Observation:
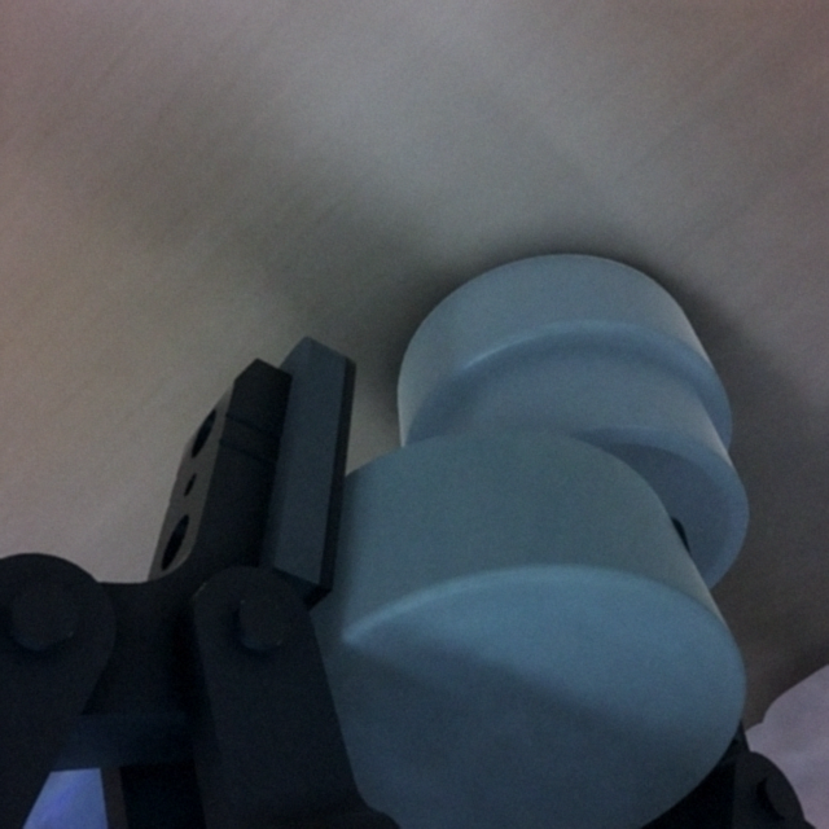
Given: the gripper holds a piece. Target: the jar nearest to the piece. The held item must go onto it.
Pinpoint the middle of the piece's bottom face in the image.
(473, 594)
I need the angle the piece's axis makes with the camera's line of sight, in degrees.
47°
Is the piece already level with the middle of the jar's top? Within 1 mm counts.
no
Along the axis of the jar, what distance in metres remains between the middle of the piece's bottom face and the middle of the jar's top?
0.0098 m
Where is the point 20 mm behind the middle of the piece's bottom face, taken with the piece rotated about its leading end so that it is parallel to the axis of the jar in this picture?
(494, 732)
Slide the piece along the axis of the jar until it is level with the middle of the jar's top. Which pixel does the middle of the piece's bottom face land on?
(465, 539)
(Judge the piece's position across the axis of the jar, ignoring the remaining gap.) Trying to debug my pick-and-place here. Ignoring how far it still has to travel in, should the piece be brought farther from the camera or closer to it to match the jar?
Farther
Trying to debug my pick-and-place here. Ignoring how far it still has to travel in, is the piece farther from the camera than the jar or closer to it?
Closer
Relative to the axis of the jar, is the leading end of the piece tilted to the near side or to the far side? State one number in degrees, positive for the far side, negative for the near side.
3
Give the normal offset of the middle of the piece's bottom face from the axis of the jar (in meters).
0.0183 m
